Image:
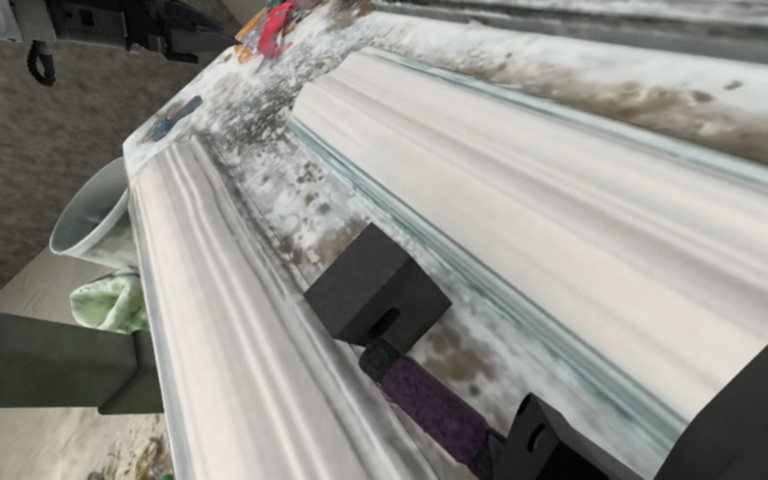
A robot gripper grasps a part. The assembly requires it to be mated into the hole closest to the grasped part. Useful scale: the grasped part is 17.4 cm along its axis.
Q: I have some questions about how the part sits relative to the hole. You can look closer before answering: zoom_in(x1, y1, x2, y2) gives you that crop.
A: zoom_in(220, 210, 490, 480)
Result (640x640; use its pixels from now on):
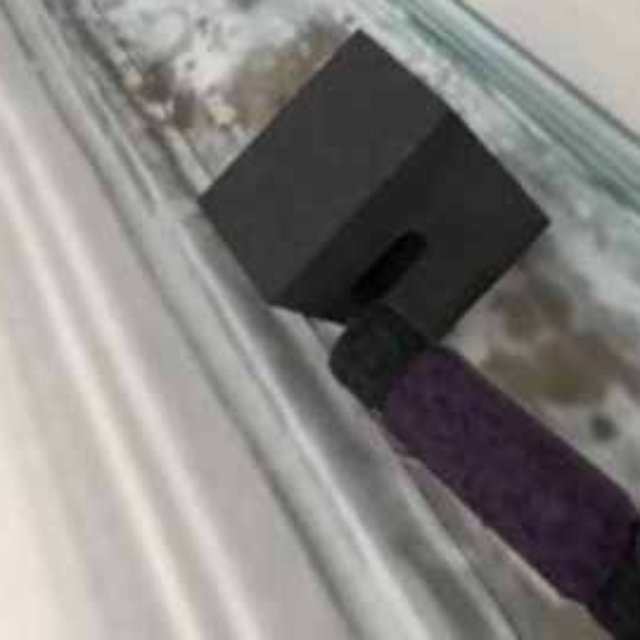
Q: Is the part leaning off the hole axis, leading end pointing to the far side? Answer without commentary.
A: No
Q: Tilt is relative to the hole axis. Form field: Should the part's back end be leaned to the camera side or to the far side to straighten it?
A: The back end should be leaned 8° to the camera side.
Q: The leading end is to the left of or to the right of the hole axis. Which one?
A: Left
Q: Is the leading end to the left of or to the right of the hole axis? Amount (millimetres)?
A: 14.0 mm left
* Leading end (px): (349, 327)
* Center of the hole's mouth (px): (389, 269)
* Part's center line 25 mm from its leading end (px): (445, 412)
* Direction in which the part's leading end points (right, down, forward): [-0.76, -0.49, 0.44]
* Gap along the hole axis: 4.7 mm
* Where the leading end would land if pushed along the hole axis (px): (336, 310)
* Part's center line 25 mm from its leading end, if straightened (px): (426, 428)
